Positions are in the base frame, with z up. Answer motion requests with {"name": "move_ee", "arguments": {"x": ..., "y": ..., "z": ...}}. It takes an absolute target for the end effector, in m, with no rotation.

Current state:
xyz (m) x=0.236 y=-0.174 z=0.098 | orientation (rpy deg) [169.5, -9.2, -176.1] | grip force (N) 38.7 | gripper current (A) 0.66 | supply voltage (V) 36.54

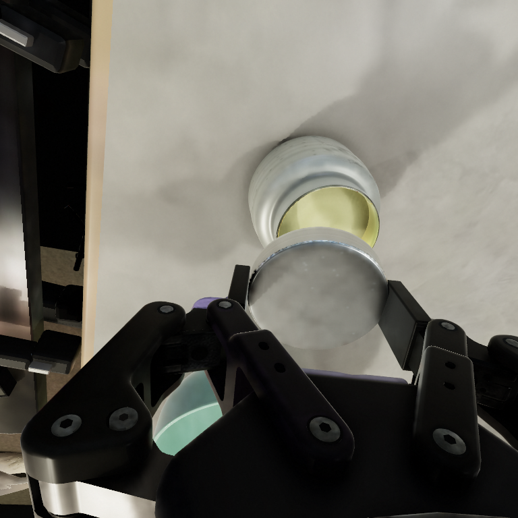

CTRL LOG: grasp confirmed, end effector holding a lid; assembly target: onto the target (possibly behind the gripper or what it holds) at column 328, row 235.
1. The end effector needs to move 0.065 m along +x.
{"name": "move_ee", "arguments": {"x": 0.301, "y": -0.174, "z": 0.098}}
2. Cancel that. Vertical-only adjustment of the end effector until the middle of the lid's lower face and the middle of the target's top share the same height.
{"name": "move_ee", "arguments": {"x": 0.236, "y": -0.174, "z": 0.063}}
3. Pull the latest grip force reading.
38.7 N
